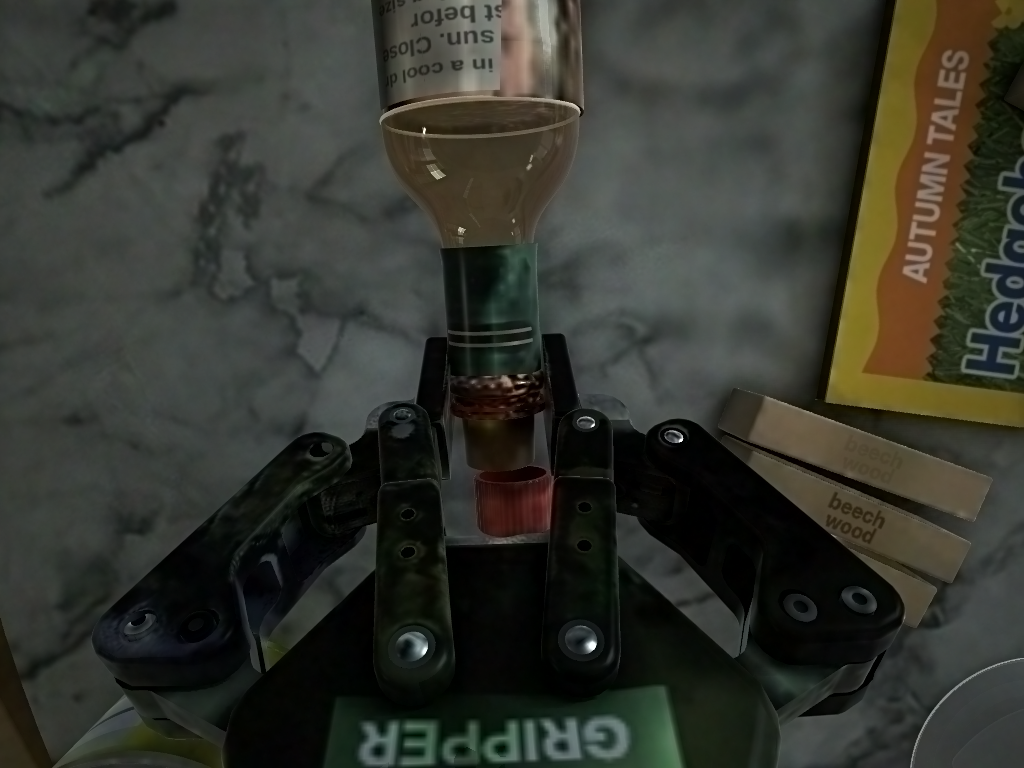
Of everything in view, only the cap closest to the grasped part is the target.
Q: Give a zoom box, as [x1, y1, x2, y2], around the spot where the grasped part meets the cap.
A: [310, 270, 640, 600]
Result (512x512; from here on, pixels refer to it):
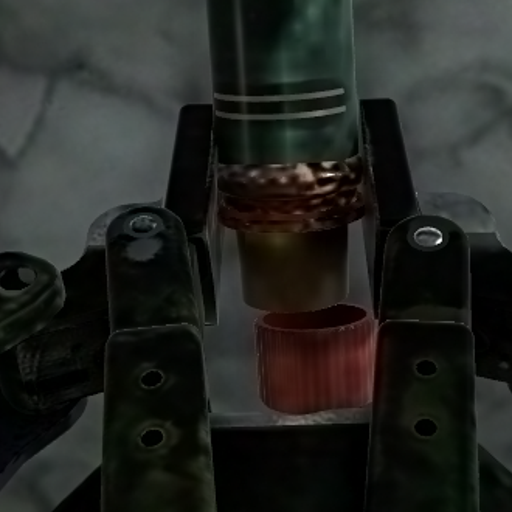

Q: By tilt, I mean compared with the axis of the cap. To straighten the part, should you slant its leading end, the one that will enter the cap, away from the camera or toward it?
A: toward

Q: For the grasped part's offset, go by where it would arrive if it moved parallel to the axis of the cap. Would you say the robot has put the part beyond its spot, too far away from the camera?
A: No

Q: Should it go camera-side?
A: No.

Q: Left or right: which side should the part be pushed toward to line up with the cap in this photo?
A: right

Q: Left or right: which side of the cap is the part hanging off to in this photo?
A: left
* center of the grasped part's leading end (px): [295, 295]
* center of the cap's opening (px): [314, 316]
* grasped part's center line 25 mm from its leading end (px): [287, 159]
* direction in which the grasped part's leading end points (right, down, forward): [0.05, 0.98, 0.21]
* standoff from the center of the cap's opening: 7.1 mm
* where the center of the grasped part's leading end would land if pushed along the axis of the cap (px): [297, 334]
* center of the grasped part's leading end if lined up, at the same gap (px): [312, 280]
